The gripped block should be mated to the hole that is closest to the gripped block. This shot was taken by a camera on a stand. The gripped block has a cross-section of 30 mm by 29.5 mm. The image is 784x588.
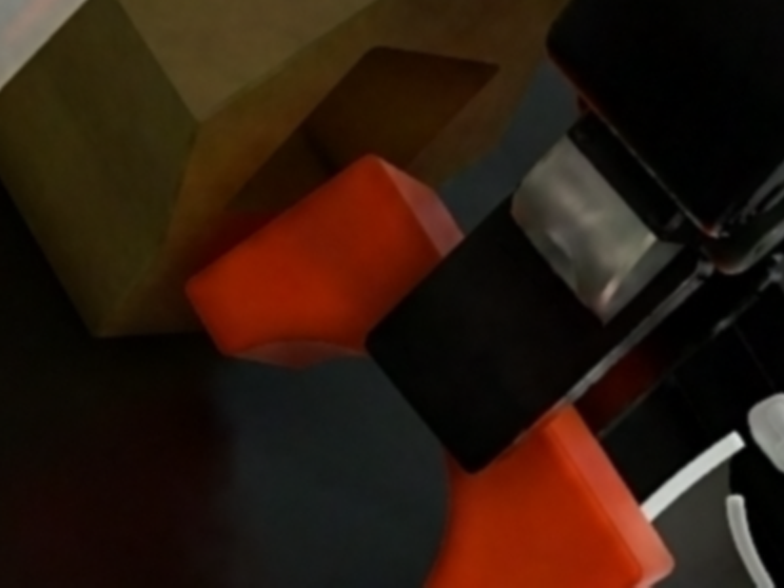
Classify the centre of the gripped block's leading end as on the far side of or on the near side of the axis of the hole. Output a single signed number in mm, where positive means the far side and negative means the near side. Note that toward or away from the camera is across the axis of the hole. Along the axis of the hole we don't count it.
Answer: +7
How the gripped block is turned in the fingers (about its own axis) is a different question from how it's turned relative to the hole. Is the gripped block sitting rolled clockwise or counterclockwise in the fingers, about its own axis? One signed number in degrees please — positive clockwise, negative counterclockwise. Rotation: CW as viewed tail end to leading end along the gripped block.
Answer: +10
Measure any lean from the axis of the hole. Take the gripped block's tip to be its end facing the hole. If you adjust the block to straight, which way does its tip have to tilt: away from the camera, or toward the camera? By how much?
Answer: Away from the camera, 6 degrees
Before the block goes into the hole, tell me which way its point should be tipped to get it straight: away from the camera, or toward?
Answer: Away
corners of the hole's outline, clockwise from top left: (372, 44), (504, 65), (359, 214), (219, 211)
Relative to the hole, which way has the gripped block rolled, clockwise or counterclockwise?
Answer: clockwise
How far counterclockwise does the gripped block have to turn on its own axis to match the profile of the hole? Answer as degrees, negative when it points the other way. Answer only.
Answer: +19
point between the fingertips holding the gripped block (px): (480, 408)
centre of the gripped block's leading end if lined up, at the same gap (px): (382, 160)
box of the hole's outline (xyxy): [219, 44, 504, 214]
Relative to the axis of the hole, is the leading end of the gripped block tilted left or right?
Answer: right
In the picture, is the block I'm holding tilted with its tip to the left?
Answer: No
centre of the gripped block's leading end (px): (311, 232)
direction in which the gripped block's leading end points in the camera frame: [-0.52, -0.81, 0.29]
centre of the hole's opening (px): (365, 136)
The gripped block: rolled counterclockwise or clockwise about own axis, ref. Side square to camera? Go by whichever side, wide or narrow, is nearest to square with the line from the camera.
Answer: counterclockwise
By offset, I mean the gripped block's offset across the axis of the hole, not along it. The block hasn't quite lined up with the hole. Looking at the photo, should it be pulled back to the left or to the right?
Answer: It should be pulled back to the right.
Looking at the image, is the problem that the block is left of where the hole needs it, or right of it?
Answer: It's left of it.
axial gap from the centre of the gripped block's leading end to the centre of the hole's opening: 4 mm
